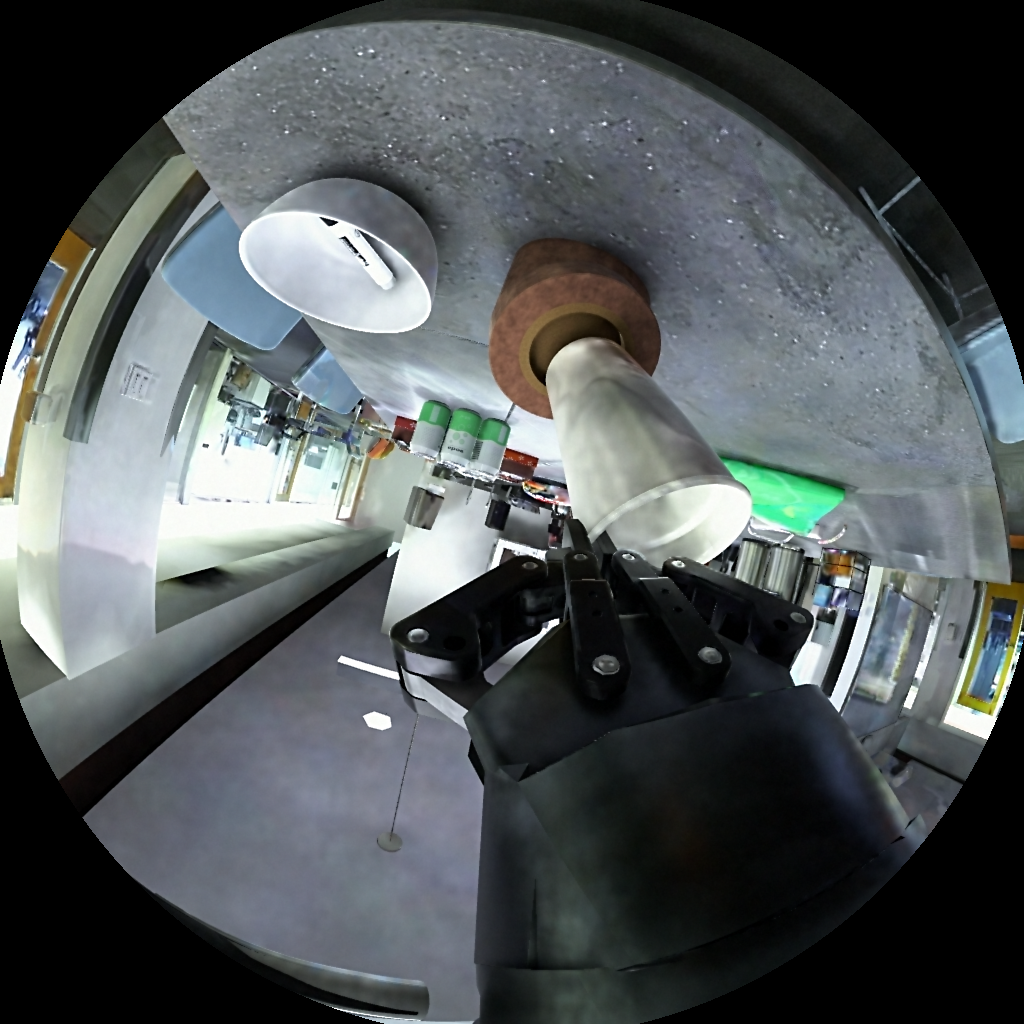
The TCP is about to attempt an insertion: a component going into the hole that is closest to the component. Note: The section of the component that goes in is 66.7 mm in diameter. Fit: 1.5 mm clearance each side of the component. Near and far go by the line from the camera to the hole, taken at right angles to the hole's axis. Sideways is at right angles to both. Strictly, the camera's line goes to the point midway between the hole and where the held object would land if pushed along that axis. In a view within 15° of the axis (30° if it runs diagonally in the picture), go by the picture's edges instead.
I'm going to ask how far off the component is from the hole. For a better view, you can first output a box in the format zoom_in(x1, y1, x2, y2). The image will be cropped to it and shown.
zoom_in(400, 240, 840, 680)
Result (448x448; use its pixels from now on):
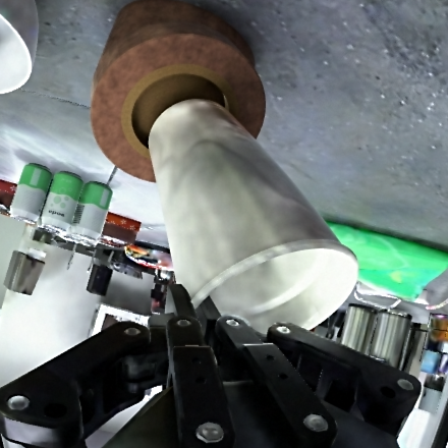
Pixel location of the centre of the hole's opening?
[181, 118]
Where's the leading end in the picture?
[192, 137]
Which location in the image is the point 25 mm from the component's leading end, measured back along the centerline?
[202, 156]
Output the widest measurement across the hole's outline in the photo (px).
98 px
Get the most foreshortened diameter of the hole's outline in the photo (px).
82 px
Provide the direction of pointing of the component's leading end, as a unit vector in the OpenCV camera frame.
[-0.13, -0.79, 0.61]
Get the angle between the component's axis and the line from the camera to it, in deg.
36 degrees
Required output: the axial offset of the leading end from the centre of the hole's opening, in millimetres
3.4 mm
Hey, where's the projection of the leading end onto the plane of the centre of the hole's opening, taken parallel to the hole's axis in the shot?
[191, 135]
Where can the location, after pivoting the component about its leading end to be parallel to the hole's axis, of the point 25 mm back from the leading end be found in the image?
[199, 157]
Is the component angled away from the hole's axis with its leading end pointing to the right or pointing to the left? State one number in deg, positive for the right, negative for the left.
-5
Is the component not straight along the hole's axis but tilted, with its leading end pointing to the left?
Yes
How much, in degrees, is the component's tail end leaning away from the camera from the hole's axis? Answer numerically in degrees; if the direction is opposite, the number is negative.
0
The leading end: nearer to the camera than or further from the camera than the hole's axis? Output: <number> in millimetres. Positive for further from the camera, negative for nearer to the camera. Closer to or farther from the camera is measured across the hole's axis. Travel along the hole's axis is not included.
16.8
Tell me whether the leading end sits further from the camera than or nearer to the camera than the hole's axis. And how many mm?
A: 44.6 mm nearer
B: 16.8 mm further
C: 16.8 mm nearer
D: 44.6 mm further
B
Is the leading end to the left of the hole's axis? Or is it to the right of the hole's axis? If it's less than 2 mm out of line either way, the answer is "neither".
Right
